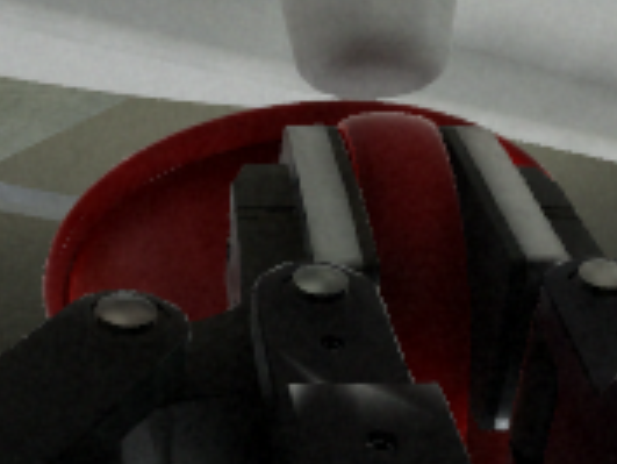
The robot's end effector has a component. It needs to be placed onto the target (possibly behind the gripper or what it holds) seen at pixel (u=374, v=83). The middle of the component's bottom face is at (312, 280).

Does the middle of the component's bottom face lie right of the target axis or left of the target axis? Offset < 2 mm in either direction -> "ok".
left
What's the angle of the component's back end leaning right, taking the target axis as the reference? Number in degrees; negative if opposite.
4
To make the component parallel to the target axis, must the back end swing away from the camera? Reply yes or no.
yes
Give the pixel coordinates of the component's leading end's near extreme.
(288, 93)
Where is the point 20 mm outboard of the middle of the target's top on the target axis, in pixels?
(379, 190)
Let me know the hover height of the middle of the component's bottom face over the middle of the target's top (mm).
35.2 mm
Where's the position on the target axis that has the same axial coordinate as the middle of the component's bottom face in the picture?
(383, 276)
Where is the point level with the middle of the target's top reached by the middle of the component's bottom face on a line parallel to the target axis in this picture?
(306, 89)
